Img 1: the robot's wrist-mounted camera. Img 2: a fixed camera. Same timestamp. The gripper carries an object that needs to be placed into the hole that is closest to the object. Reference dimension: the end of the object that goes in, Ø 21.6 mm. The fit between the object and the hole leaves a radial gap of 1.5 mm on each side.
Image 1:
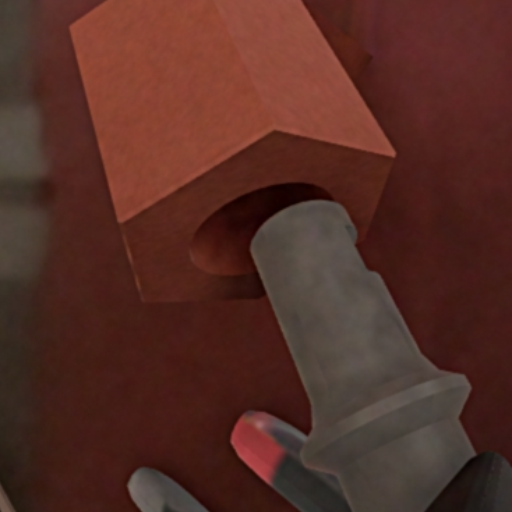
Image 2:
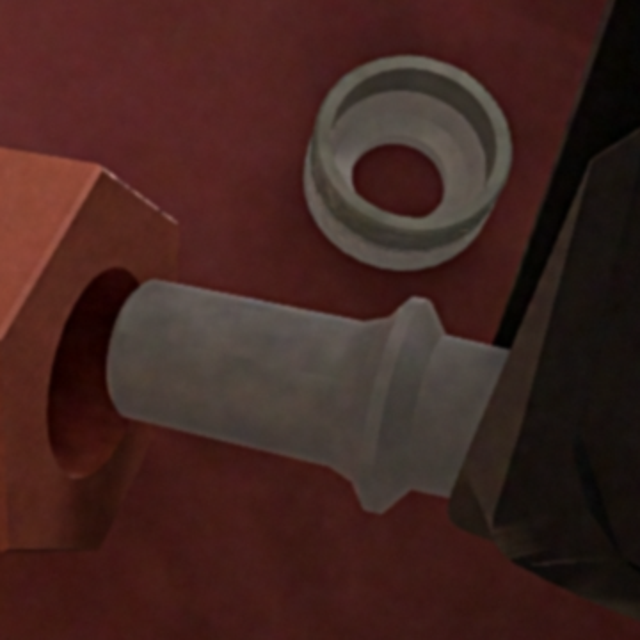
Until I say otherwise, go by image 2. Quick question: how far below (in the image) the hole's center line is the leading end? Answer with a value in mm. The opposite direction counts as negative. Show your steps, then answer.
Leading end at (134, 347), hole at (101, 373)
Gap along the axis ≈ 1.9 mm
Pushed straight in, it lands at (119, 344)
Its miss has a component of 32.9 px up in the image
Scale that way ≈ 8.64 px/mm
Offset = 32.9 / 8.64 = 3.8 mm
Answer: -3.8

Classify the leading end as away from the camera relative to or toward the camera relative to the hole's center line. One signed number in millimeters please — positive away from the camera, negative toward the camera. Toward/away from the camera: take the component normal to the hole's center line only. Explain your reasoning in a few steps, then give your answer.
Image 2: leading end at (134, 347), hole at (101, 373)
Image 1: leading end at (297, 228), hole at (264, 232)
Let g be the gap along the axis, d the offset away from image 2's camera, and s the offset downward in image 2
s ≈ -3.8 mm
In image 2 it looks 3.1 mm out along the axis: 0.91 g + 0.42 d + 0.01 s = 3.1
In image 1 it looks 5.0 mm across the axis (right is positive): 0.75 d - 0.66 s = 5.0
Solving: g = 1.9 mm, d = 3.3 mm
Answer: 3.3

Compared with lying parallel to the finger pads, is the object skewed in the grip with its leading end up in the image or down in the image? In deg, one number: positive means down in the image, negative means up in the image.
0

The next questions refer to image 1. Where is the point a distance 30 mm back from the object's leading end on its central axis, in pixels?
(380, 409)

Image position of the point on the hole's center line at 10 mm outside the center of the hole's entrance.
(286, 285)

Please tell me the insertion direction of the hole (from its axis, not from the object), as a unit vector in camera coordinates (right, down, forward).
[-0.37, -0.78, 0.50]

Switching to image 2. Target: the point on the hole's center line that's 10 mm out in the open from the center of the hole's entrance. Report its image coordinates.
(180, 391)

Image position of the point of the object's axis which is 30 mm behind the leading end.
(383, 402)

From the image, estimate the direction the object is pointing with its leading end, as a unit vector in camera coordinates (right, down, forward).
[-0.93, -0.22, 0.30]

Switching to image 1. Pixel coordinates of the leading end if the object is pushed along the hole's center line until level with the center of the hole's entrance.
(292, 219)

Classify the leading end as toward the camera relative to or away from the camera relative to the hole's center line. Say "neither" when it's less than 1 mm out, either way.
neither
